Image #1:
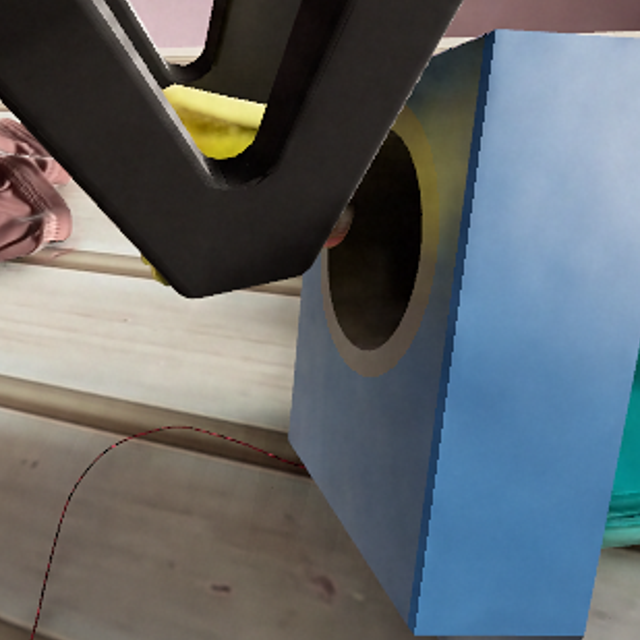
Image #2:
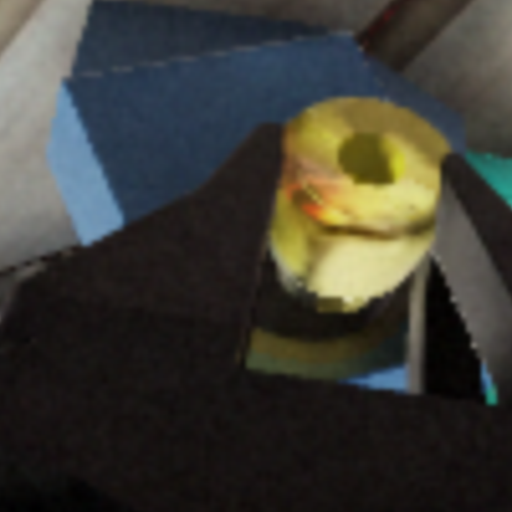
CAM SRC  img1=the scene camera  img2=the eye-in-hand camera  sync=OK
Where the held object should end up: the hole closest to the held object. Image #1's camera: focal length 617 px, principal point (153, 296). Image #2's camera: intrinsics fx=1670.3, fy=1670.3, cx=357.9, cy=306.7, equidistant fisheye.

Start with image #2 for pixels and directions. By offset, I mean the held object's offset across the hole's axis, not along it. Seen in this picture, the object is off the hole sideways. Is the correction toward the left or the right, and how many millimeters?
Toward the left, 4.4 mm
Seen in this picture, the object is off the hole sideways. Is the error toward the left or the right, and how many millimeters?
Toward the right, 4.4 mm
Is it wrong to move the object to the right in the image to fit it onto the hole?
Yes
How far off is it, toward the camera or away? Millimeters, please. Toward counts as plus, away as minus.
+3.5 mm
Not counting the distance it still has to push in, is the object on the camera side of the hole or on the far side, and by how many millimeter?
On the camera side, 3.5 mm.
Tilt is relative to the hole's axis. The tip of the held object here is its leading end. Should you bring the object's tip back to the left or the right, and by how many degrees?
The left, 2°
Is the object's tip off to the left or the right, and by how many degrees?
The right, 2°
